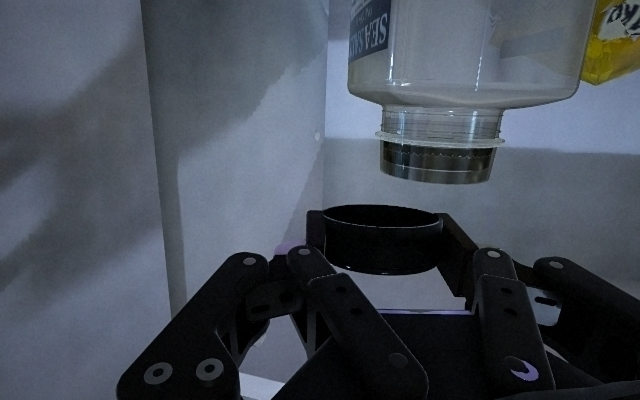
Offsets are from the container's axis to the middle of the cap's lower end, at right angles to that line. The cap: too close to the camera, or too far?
Too close
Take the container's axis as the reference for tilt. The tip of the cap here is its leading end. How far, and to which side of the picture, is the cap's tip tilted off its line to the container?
2° to the left
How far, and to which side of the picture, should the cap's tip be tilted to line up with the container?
2° to the right
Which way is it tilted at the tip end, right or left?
left
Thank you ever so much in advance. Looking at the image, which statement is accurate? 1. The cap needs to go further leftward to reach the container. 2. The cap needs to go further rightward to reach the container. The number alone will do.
2
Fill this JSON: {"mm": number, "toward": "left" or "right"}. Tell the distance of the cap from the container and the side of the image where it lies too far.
{"mm": 22, "toward": "left"}
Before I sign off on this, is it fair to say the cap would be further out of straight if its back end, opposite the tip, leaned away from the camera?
No
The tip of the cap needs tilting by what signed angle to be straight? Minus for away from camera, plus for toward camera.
+7°
